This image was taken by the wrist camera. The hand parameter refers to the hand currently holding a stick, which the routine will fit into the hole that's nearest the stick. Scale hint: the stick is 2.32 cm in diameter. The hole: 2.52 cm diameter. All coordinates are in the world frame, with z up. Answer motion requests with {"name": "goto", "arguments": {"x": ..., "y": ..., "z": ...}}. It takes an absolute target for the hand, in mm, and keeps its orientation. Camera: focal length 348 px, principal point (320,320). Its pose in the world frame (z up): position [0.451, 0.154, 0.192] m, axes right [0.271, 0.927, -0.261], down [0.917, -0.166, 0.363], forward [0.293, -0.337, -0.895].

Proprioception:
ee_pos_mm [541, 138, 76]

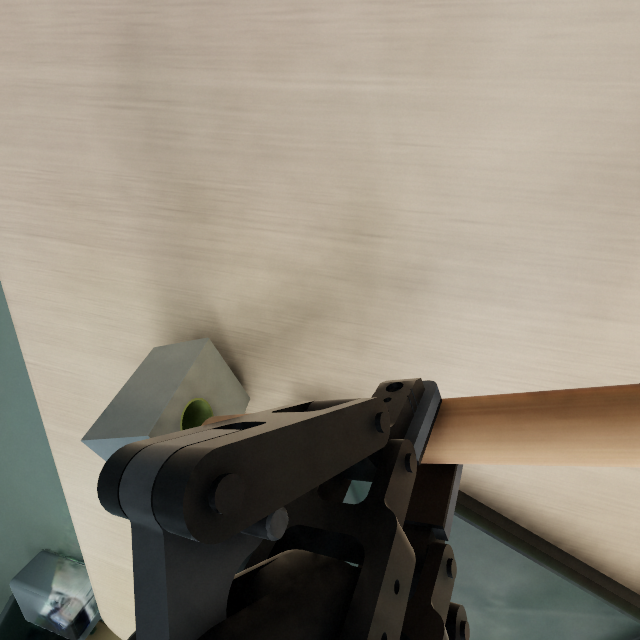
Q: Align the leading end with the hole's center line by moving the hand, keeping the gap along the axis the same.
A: {"name": "goto", "arguments": {"x": 531, "y": 138, "z": 76}}
